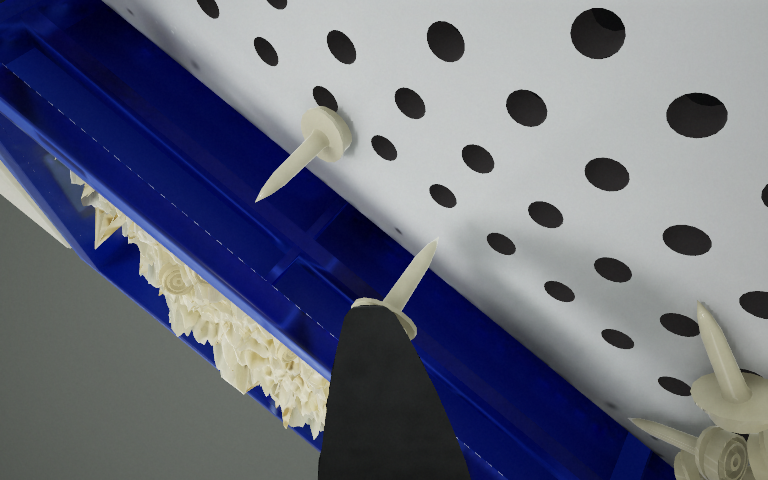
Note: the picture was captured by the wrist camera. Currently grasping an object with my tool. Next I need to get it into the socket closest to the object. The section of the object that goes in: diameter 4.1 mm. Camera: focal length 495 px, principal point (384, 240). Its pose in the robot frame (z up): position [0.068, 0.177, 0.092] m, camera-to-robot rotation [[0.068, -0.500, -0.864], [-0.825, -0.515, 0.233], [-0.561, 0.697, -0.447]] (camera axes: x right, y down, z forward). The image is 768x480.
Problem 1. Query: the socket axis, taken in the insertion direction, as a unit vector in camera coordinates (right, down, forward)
[0.56, -0.70, 0.45]
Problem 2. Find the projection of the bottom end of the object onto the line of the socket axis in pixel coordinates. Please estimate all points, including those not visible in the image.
(421, 224)
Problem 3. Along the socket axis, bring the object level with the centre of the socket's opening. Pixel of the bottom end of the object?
(460, 207)
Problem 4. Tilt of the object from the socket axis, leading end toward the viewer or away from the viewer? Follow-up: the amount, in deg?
Away, 2°
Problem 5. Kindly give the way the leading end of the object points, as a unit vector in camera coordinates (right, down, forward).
[0.52, -0.71, 0.48]
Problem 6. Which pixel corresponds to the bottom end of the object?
(439, 236)
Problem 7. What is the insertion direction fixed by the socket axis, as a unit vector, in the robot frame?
[0.00, 0.00, -1.00]
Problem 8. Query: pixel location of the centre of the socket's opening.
(442, 196)
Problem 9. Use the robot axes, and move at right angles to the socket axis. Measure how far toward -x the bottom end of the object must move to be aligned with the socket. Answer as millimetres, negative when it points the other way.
-1
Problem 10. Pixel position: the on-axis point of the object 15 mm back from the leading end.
(415, 271)
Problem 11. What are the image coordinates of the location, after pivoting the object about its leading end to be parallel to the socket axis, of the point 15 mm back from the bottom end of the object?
(413, 271)
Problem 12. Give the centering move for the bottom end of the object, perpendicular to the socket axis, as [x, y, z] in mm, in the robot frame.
[0.7, 6.7, 0.0]
